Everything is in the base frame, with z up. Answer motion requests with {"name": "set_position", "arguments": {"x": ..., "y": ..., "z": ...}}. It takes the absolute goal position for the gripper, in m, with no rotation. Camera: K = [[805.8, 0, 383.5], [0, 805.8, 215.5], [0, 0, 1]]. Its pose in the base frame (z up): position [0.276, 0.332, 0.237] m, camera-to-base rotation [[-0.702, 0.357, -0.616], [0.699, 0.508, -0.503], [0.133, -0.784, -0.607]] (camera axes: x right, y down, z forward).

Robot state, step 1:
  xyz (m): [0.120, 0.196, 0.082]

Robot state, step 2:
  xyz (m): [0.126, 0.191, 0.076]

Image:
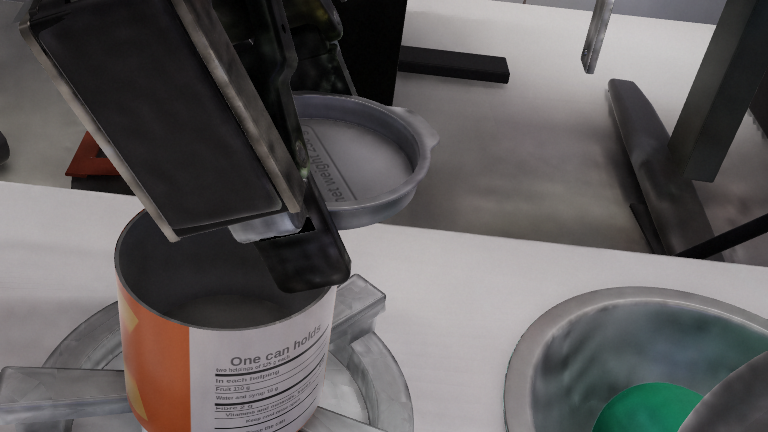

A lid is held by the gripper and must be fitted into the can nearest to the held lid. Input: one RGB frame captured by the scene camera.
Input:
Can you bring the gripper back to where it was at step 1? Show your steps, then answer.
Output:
Now at [0.126, 0.191, 0.076]
Move by [-0.006, 0.005, 0.006]
x: 0.126 - 0.006 = 0.120
y: 0.191 + 0.005 = 0.196
z: 0.076 + 0.006 = 0.082
Answer: {"name": "set_position", "arguments": {"x": 0.120, "y": 0.196, "z": 0.082}}
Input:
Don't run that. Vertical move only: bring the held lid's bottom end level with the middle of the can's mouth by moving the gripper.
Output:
{"name": "set_position", "arguments": {"x": 0.126, "y": 0.191, "z": 0.062}}
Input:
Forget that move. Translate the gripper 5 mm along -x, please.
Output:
{"name": "set_position", "arguments": {"x": 0.121, "y": 0.191, "z": 0.076}}
